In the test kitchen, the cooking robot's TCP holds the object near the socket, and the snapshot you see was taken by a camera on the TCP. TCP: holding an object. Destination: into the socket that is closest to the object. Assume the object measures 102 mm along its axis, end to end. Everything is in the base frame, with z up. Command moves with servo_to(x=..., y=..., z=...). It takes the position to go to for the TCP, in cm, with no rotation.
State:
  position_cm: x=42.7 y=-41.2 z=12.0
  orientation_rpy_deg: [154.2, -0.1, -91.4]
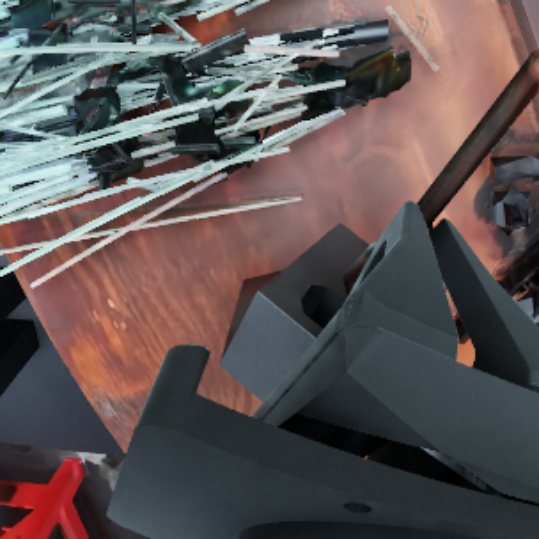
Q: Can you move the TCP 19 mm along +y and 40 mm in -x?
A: servo_to(x=38.7, y=-39.3, z=12.0)
